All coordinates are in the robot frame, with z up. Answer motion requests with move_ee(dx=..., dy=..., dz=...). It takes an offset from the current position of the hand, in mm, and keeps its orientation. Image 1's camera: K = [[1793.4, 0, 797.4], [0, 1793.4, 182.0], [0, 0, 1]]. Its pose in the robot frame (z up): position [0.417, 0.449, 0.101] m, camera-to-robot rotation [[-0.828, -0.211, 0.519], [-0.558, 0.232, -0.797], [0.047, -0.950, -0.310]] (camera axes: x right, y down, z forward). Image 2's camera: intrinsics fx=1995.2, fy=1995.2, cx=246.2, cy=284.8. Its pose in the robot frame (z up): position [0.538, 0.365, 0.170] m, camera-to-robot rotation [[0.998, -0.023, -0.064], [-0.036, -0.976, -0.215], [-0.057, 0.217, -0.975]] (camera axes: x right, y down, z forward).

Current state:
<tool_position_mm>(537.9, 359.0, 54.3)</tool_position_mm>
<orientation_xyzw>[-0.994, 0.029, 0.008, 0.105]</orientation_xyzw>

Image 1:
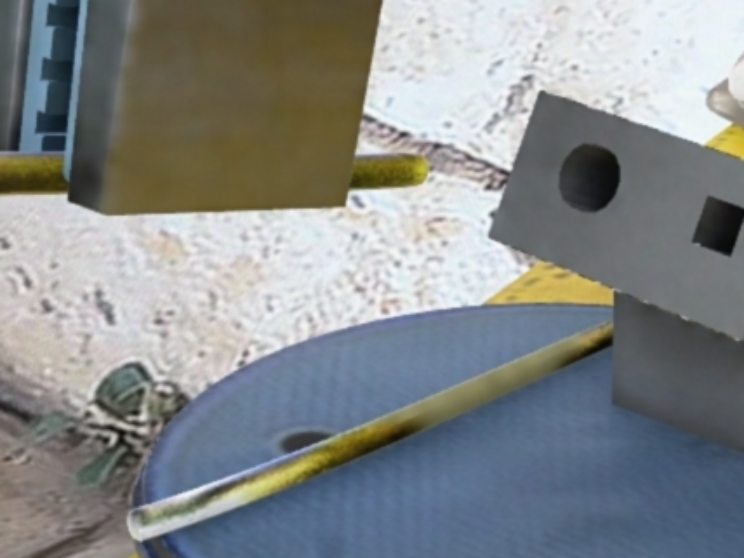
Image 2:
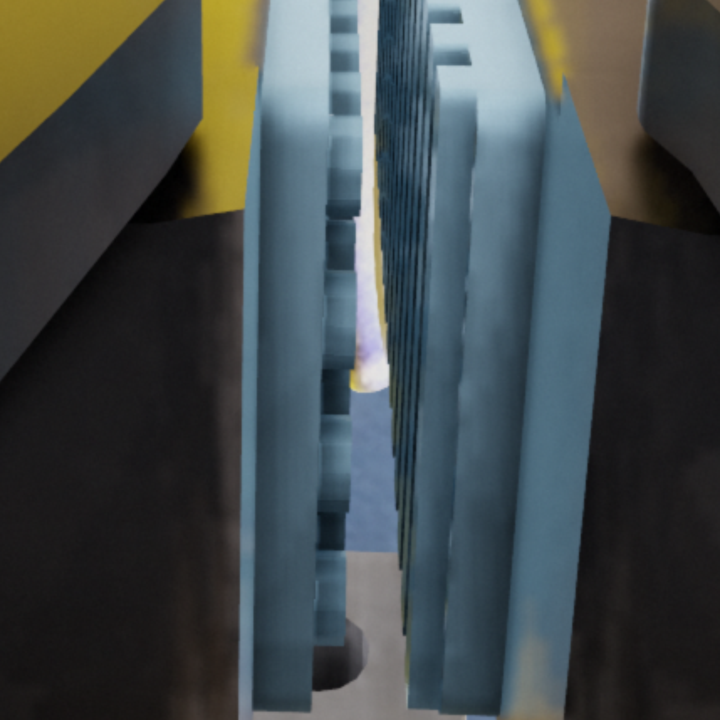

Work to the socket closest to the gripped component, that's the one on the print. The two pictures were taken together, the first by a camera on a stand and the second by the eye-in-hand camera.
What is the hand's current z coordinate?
54.3

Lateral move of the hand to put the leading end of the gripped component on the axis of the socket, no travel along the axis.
move_ee(dx=-4.4, dy=-1.6, dz=3.6)
